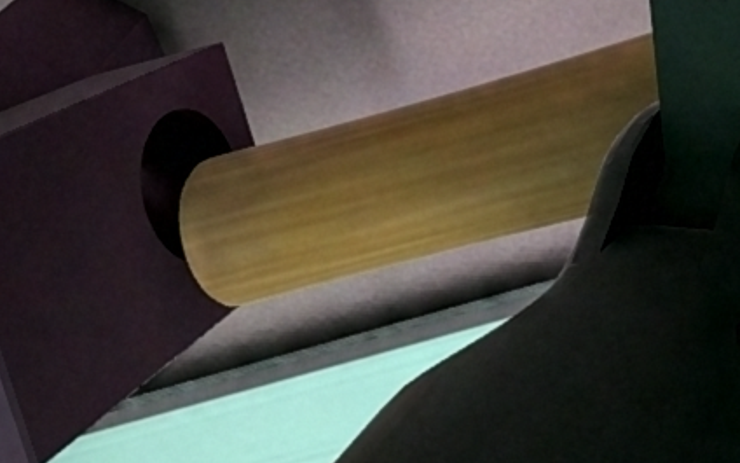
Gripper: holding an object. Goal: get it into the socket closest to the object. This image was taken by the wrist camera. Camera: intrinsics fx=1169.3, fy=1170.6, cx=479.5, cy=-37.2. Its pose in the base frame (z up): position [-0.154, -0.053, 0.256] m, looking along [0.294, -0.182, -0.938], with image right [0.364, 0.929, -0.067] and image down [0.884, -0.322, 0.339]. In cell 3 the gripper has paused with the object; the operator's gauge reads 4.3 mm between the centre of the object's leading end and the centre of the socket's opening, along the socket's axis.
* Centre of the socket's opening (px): (193, 184)
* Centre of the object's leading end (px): (218, 233)
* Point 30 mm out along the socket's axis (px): (328, 156)
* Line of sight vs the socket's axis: 52°
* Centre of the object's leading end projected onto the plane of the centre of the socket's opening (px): (199, 236)
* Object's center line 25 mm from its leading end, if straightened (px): (333, 212)

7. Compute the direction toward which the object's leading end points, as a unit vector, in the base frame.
[0.01, -0.99, -0.10]

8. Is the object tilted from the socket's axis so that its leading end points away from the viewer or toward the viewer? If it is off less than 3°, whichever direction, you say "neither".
Toward

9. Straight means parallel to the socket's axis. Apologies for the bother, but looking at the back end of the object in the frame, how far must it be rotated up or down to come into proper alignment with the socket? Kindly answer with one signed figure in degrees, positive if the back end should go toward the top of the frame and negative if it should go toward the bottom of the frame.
-4°

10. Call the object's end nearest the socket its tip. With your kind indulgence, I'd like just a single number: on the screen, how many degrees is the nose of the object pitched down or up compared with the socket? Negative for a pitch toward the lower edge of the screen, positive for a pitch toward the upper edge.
-4°

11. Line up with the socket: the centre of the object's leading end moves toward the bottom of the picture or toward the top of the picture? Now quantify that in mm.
9.6 mm up

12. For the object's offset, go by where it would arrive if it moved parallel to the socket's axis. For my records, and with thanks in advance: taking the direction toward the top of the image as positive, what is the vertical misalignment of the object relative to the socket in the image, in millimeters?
-9.6 mm

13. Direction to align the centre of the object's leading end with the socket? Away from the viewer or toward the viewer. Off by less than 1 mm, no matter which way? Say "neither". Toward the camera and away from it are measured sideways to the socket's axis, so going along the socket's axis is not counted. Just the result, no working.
neither

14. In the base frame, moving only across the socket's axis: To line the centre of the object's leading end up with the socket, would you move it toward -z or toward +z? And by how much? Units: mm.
4.8 mm -z

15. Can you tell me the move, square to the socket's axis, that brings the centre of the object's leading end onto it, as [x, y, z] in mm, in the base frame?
[-8.3, 1.1, -4.8]
